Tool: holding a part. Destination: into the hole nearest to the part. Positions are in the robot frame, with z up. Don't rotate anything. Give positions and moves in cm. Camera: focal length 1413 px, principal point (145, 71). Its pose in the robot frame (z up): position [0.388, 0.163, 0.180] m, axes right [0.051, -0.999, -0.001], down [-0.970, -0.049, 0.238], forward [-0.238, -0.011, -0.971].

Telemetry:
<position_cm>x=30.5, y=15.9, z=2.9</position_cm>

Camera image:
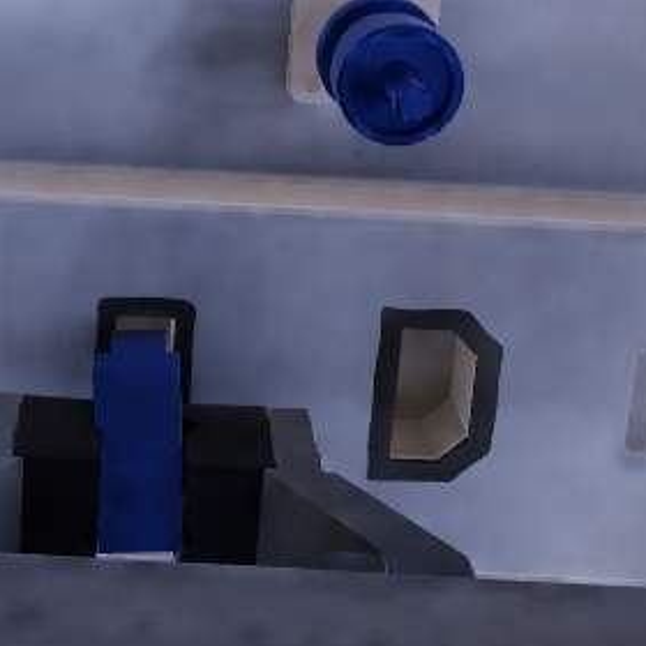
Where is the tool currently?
x=30.5, y=15.9, z=2.9

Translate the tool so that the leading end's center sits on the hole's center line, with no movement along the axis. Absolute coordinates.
x=30.4, y=15.9, z=2.9
